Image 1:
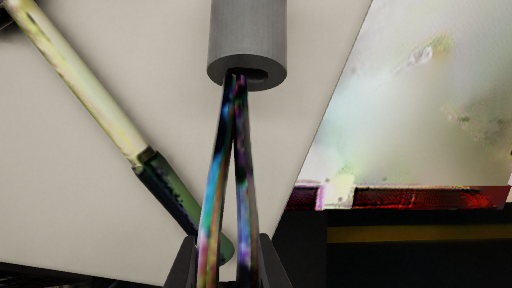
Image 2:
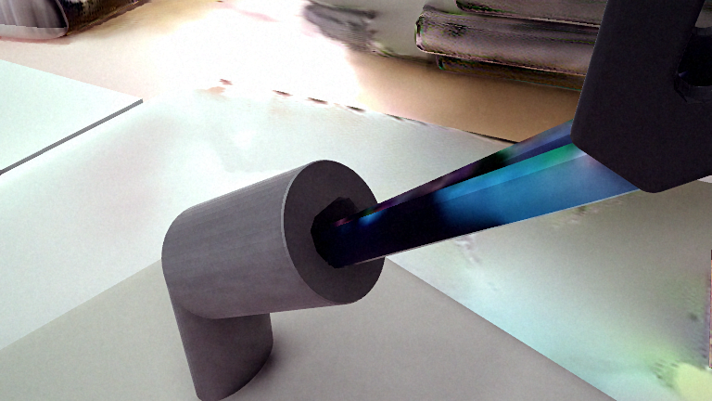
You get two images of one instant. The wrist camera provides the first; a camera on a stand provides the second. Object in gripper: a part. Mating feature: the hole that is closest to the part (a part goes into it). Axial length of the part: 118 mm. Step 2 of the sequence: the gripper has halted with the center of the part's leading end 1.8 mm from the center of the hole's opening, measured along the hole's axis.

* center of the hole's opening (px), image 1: (246, 75)
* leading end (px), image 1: (235, 79)
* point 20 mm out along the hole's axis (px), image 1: (245, 114)
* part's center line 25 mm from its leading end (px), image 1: (233, 127)
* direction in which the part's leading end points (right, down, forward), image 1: [0.01, -0.94, 0.33]
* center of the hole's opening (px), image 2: (339, 230)
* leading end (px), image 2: (336, 246)
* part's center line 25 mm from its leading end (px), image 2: (409, 220)
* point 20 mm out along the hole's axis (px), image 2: (398, 216)
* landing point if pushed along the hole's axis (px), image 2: (331, 247)
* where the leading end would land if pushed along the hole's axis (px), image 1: (235, 76)
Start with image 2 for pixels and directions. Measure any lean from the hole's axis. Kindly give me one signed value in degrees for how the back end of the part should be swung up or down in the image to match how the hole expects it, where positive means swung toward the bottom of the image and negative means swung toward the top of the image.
+5.4°
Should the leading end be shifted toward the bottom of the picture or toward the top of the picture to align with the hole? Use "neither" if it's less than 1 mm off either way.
up
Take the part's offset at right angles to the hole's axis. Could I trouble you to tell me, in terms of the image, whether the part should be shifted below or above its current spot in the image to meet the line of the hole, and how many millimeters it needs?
Above, 4 mm
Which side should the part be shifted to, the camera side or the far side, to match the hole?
The far side, 4 mm.
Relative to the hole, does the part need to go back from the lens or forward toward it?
Back from the lens, 4 mm.
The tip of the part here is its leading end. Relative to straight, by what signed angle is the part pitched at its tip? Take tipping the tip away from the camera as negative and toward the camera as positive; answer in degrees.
-2.3°
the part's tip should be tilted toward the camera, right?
yes
